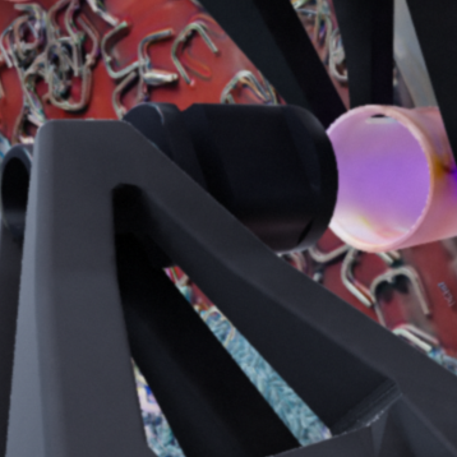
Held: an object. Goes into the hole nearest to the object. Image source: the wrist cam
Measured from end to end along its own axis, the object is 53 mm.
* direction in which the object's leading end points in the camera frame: [0.73, -0.03, 0.69]

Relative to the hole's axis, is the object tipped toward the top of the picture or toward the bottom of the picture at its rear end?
up

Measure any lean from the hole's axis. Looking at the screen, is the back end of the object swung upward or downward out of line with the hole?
upward
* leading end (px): [292, 178]
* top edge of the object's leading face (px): [287, 105]
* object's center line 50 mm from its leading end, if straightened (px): [79, 196]

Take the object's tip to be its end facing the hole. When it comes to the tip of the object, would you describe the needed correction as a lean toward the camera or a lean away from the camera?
Away

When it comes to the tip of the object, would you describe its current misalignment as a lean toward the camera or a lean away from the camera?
Toward
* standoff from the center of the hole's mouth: 28 mm
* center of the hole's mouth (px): [370, 179]
